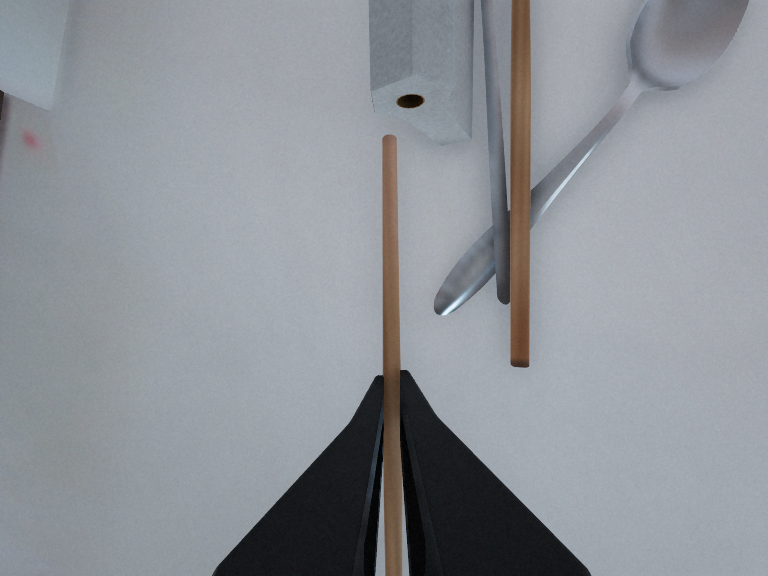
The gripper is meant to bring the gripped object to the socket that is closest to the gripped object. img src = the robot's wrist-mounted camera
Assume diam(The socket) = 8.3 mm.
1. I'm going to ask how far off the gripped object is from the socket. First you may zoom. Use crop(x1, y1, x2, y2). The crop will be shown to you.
crop(300, 20, 510, 230)
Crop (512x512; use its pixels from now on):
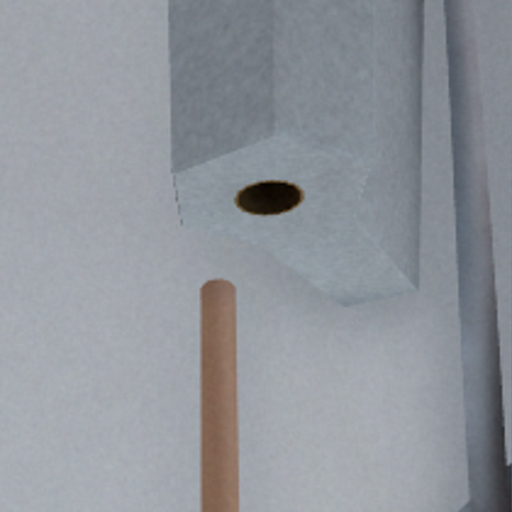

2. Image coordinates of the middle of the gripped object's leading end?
[218, 282]

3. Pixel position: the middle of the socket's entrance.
[269, 198]

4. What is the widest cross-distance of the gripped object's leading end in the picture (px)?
36

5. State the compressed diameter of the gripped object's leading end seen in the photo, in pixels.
10

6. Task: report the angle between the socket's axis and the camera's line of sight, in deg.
64.4

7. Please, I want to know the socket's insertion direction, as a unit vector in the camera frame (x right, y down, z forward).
[-0.02, -0.99, -0.11]

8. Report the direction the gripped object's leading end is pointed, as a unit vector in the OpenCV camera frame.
[-0.01, -0.98, -0.22]

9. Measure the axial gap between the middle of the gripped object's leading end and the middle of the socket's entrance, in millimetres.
12

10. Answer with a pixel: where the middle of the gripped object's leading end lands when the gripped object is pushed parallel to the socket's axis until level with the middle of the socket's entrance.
[216, 183]

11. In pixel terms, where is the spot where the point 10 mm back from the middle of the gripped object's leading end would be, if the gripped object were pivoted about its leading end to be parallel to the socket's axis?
[219, 363]

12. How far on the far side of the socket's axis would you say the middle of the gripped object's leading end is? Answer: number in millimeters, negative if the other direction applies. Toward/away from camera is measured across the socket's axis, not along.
-4

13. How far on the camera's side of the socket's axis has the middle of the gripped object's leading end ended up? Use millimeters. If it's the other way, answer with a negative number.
4

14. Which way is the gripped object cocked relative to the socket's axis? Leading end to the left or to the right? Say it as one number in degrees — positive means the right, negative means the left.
0.5

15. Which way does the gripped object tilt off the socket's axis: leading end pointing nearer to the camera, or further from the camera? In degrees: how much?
6.1° nearer

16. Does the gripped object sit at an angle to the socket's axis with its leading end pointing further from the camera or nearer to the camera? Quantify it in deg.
6.1° nearer

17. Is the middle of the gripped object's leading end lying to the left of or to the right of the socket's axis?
Left

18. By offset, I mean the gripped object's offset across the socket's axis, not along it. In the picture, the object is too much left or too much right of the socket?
Too much left
